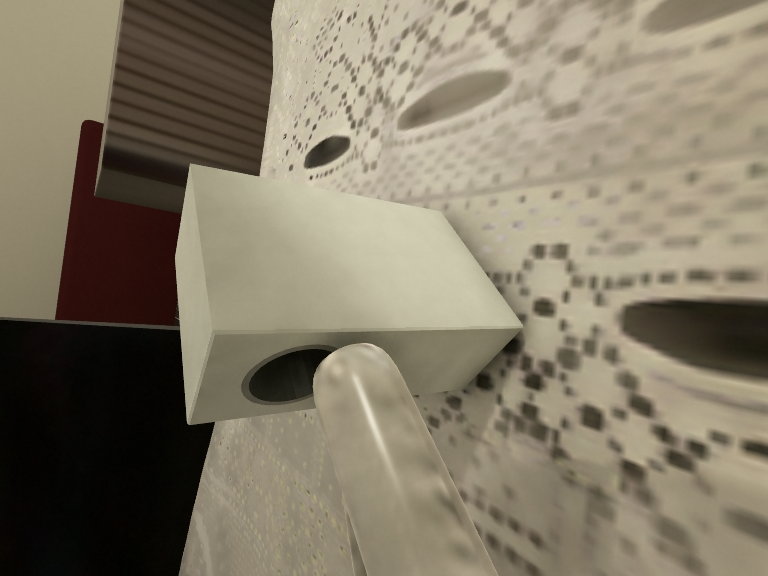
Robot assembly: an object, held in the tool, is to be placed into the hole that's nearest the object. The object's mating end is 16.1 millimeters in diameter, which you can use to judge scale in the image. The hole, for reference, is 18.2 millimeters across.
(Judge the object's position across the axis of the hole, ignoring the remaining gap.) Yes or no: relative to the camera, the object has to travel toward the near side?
No
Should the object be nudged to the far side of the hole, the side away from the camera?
Yes
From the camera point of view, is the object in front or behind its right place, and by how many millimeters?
In front, 6.0 mm
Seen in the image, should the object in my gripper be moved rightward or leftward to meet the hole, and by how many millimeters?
Leftward, 9.9 mm
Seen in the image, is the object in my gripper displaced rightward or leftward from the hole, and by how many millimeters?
Rightward, 9.9 mm
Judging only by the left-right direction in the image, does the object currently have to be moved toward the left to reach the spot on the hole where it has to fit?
Yes
